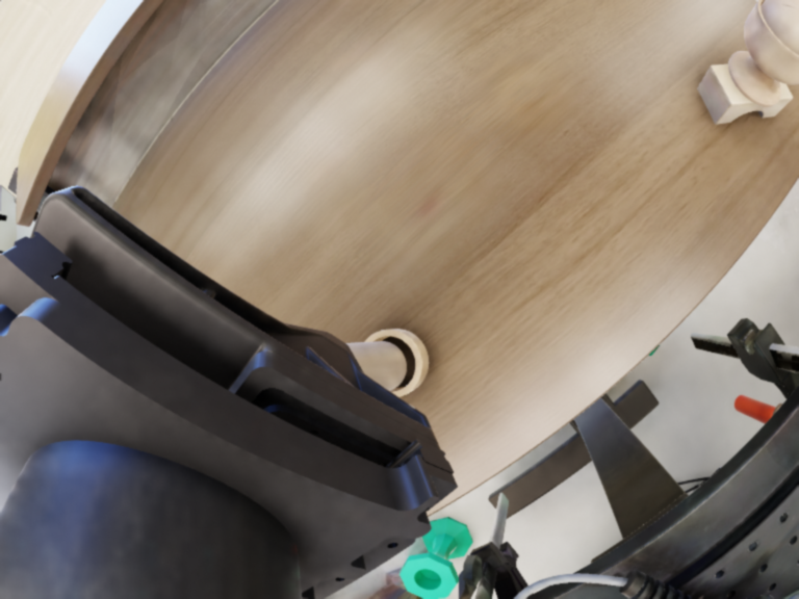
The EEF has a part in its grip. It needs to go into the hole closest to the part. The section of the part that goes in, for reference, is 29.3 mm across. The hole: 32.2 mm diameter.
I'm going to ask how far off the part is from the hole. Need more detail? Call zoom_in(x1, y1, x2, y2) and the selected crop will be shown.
zoom_in(320, 320, 450, 450)
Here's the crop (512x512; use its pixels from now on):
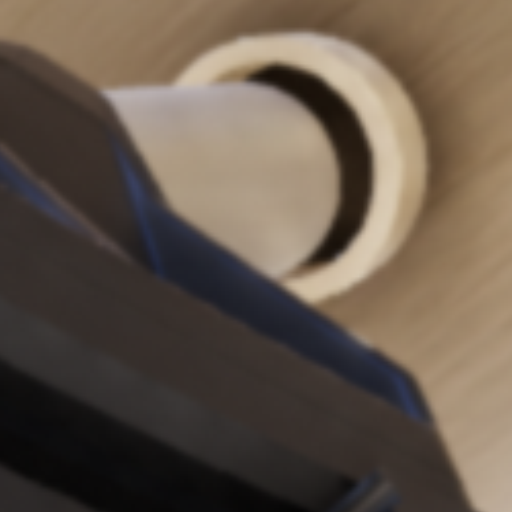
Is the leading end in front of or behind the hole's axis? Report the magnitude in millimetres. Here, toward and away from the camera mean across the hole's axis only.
Behind, 3.5 mm
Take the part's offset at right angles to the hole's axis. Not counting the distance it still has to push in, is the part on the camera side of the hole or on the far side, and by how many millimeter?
On the far side, 3.5 mm.
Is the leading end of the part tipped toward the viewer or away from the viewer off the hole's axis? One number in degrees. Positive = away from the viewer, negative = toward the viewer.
+1
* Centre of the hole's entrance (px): (269, 172)
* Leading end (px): (247, 180)
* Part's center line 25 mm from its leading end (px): (178, 196)
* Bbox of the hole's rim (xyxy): [169, 63, 373, 280]
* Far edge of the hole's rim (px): (173, 200)
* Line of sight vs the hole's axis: 22°
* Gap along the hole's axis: 0.5 mm
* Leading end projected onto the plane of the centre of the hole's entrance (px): (248, 180)
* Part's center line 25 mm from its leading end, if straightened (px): (176, 201)
